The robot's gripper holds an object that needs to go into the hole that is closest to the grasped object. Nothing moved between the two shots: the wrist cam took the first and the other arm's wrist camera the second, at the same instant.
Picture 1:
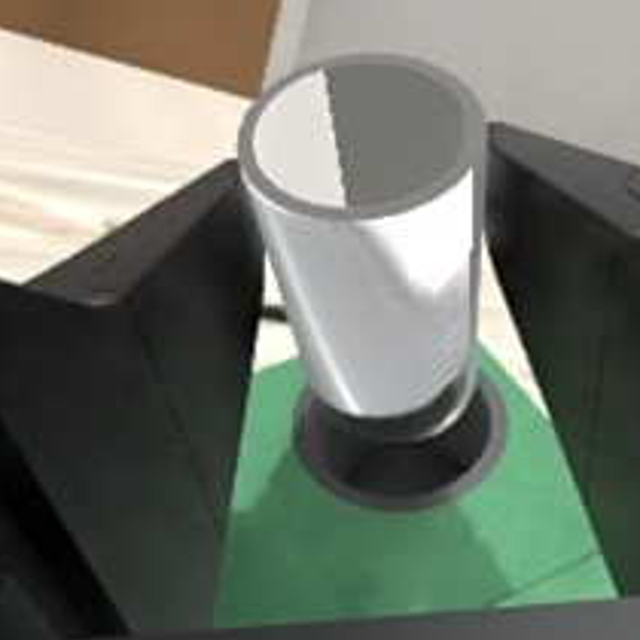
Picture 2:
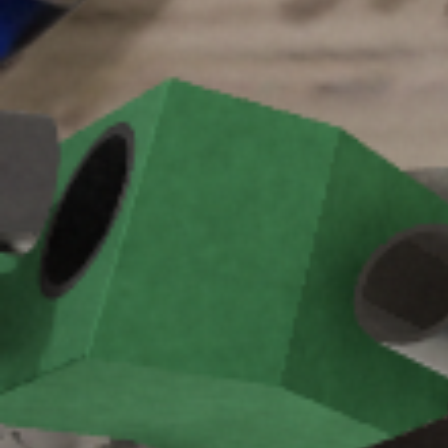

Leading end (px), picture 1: (389, 368)
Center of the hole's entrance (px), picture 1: (396, 417)
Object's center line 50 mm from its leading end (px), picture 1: (363, 173)
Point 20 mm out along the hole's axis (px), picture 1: (386, 347)
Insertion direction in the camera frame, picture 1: [0.14, 0.73, 0.67]
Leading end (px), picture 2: (35, 184)
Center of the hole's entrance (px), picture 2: (86, 208)
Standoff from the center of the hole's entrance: 11.4 mm
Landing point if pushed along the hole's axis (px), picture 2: (91, 197)
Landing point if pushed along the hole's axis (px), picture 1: (394, 406)
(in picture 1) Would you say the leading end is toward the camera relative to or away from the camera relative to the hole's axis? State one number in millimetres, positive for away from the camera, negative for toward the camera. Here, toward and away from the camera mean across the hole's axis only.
3.0
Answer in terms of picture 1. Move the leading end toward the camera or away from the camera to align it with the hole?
Toward
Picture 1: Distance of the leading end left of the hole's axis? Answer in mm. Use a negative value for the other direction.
0.1
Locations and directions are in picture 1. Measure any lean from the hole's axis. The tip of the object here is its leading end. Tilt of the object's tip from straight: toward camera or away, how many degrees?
Away, 11.2°
